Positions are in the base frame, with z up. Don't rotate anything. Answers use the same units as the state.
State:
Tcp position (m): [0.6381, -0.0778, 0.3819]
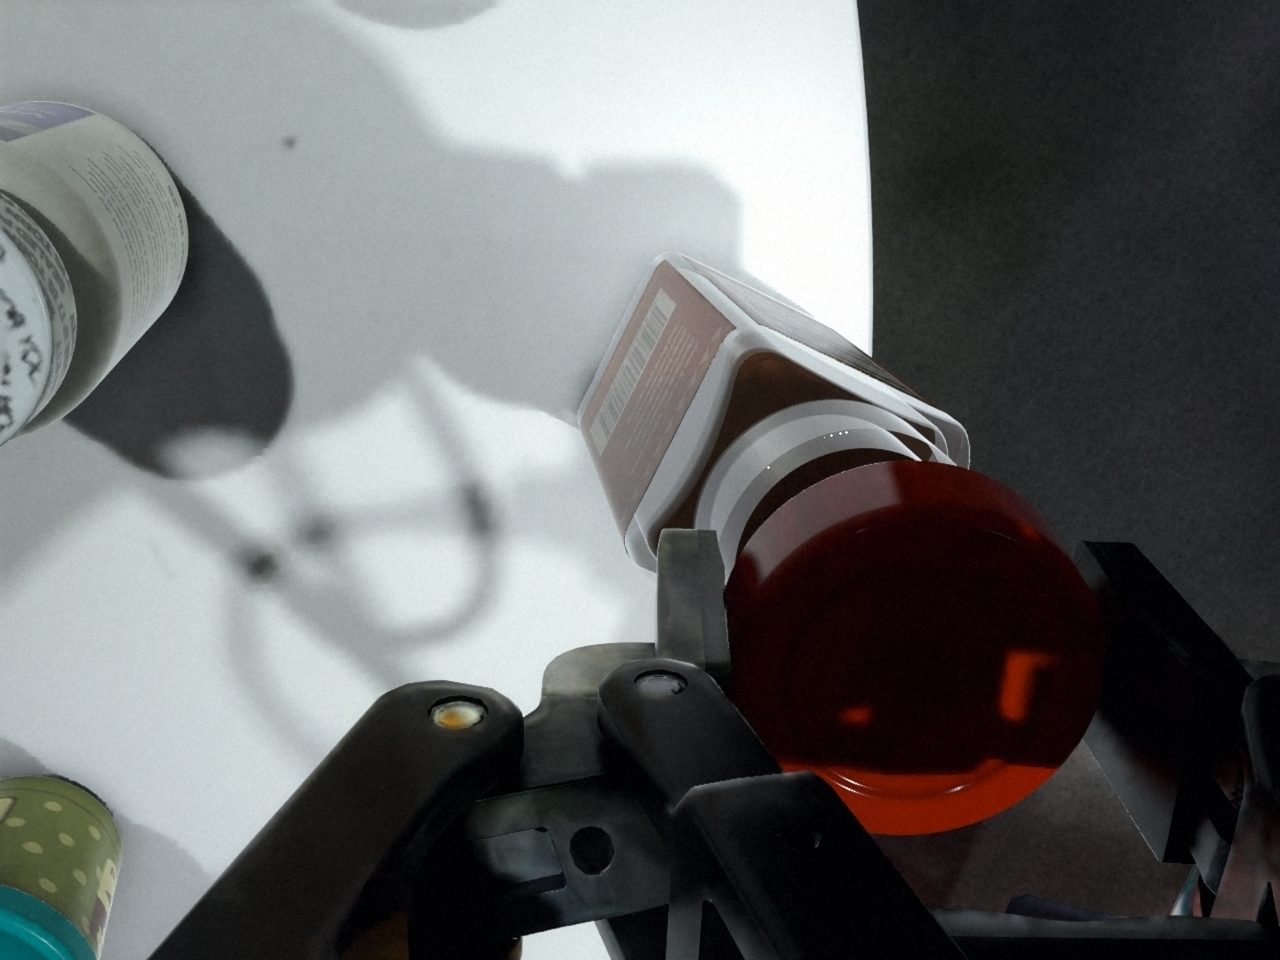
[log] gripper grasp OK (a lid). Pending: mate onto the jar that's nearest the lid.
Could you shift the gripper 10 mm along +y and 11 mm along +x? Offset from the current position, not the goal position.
[0.0110, 0.0100, 0.0000]
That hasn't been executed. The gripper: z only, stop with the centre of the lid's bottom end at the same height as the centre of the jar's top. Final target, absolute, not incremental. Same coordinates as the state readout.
[0.6381, -0.0778, 0.3662]
